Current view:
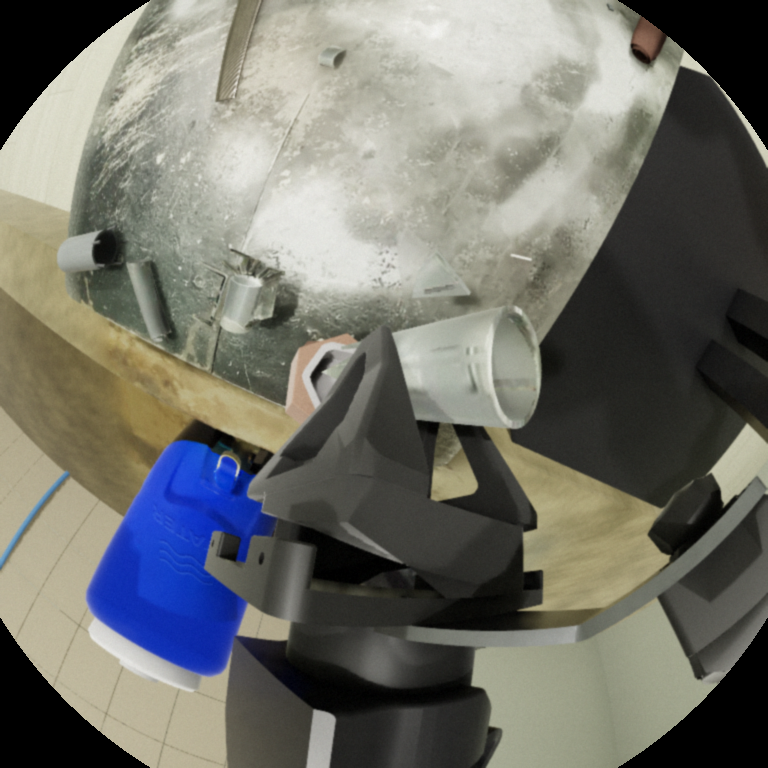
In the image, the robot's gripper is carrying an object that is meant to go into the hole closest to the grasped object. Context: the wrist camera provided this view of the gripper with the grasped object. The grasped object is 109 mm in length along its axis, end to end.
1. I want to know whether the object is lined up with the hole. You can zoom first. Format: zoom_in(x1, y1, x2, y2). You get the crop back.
zoom_in(190, 80, 590, 480)
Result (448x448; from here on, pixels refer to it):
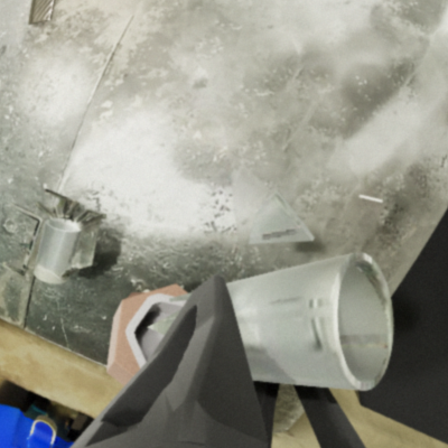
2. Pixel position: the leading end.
(178, 334)
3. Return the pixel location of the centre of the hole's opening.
(172, 339)
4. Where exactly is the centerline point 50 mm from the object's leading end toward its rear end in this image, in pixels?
(238, 330)
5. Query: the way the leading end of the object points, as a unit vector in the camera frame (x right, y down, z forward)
[-0.57, 0.02, 0.82]
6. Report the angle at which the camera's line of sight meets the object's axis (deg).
28°
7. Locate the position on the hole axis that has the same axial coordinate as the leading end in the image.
(177, 334)
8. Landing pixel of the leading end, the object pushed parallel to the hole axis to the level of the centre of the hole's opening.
(172, 339)
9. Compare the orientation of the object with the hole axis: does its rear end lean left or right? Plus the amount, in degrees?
right, 10°
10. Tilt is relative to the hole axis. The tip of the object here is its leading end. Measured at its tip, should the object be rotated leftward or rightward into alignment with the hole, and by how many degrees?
Rightward, 10°
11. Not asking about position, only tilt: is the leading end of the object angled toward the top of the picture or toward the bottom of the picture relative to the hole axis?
up
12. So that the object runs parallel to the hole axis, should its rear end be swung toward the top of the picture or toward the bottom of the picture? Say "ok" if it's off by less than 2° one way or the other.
up
